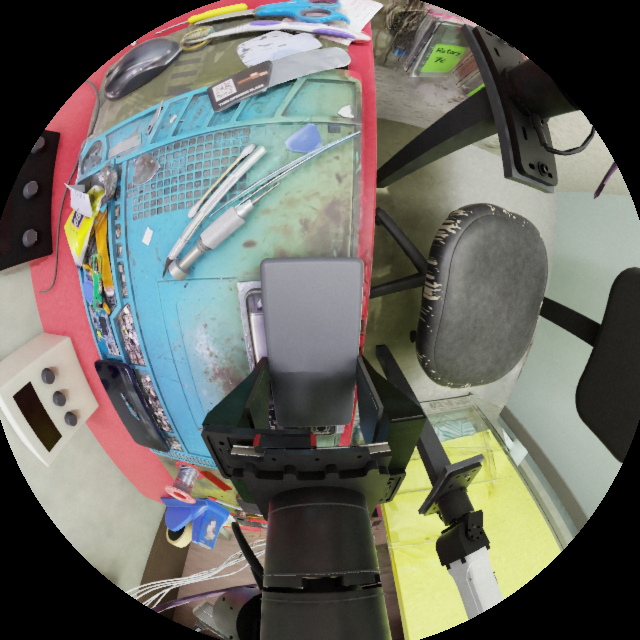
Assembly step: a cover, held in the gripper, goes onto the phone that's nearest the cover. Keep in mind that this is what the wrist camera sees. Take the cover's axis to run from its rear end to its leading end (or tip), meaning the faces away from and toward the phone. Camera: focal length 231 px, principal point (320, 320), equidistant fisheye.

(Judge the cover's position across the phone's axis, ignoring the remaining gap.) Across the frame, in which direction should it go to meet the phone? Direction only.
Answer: left

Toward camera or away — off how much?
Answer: 11.2 mm toward the camera.

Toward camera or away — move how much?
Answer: 11.2 mm away from the camera.
